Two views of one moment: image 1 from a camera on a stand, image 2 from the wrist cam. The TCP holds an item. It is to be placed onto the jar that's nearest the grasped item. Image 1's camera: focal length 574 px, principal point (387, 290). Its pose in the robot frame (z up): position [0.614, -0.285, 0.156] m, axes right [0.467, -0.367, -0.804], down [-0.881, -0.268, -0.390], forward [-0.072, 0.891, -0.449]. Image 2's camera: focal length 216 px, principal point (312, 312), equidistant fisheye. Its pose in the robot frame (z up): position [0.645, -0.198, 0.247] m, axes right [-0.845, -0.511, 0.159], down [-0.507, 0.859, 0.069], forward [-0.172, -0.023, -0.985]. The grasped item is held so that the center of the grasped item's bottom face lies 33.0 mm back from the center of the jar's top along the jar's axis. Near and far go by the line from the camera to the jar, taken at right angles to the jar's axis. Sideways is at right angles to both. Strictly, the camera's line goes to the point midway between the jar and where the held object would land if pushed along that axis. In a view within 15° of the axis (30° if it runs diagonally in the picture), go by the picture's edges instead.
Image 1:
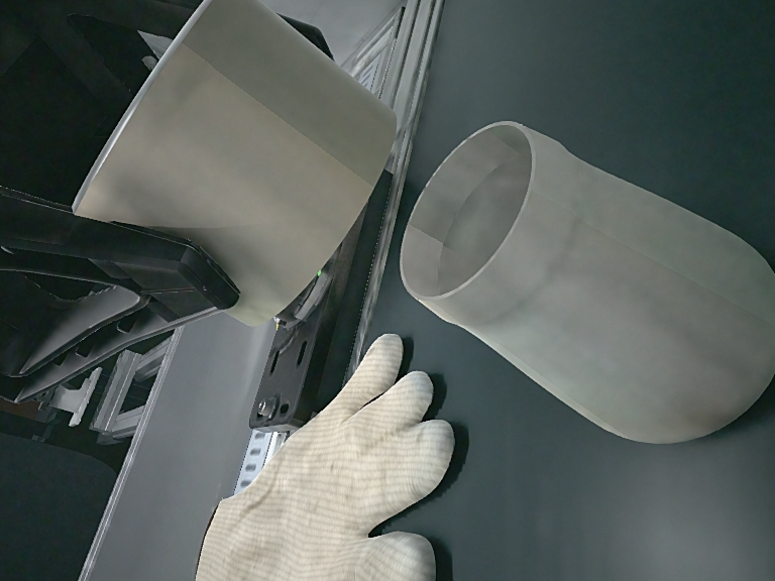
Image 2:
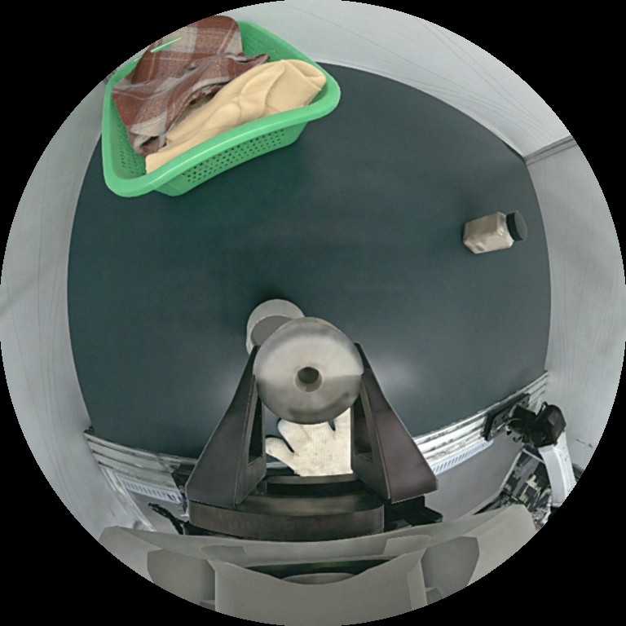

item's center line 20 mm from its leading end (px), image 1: (224, 153)
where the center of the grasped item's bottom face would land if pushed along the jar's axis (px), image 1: (442, 281)
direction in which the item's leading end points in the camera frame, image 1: [0.76, 0.50, 0.40]
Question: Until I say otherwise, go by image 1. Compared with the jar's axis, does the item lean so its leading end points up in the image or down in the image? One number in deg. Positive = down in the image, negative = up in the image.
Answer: 6
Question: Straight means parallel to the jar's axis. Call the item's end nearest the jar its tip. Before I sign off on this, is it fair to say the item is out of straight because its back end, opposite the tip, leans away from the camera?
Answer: Yes
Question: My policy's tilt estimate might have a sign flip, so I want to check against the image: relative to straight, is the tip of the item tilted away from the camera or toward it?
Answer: The tip is tilted toward the camera.
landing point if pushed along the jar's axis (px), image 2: (301, 346)
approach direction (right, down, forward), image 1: [0.80, 0.39, 0.45]
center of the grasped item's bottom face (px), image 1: (314, 214)
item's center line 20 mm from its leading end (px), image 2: (308, 368)
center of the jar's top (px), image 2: (277, 344)
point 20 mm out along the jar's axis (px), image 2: (277, 351)
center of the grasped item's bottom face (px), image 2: (307, 358)
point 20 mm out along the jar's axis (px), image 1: (390, 168)
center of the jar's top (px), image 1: (459, 209)
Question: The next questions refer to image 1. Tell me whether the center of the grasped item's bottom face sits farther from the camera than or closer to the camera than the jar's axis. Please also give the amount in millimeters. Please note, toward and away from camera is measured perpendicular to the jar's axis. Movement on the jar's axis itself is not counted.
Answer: 9 mm closer
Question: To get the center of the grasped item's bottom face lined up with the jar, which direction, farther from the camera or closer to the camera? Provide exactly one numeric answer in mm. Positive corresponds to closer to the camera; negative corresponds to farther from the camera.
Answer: -9
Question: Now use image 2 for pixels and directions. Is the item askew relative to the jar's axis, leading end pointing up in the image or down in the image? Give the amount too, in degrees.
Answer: 1° down
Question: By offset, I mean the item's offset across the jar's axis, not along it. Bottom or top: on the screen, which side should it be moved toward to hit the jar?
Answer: top
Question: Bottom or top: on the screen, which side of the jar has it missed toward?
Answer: bottom
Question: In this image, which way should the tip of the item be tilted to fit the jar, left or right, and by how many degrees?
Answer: Left, 7 degrees
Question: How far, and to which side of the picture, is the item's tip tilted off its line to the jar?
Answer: 7° to the right
